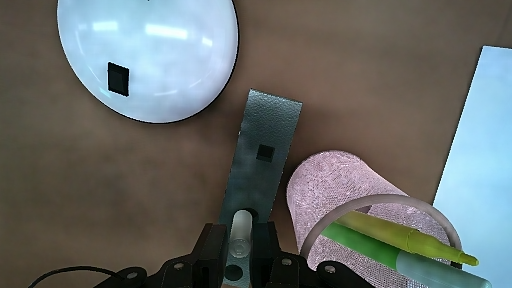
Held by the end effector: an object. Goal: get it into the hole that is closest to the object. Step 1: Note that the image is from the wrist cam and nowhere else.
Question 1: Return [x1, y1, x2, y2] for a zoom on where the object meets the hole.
[180, 180, 280, 280]
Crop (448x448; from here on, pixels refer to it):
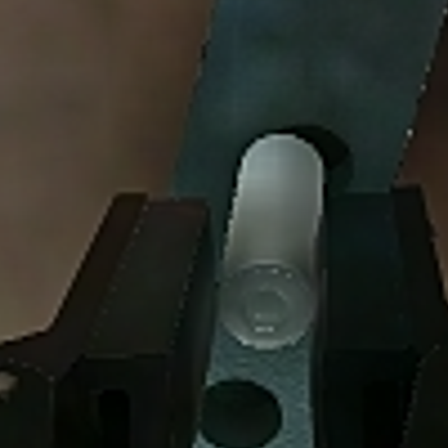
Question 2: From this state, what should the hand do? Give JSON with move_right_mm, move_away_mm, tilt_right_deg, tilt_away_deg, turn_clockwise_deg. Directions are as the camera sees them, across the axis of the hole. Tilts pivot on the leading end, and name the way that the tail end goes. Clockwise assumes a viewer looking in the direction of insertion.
{"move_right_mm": 4.2, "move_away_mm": 0.2, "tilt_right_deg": -1, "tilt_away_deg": 1, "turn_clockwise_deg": 0}
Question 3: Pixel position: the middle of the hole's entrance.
[305, 167]
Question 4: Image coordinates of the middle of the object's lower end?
[282, 170]
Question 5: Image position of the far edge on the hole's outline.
[300, 208]
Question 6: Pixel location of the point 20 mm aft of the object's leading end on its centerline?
[274, 234]
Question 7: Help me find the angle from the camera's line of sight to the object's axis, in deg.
30
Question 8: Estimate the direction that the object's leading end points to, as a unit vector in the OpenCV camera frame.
[0.01, -0.22, 0.97]
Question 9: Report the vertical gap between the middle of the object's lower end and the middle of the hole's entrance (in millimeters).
2.6
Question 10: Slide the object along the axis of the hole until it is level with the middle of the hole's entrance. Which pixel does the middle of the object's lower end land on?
[283, 163]
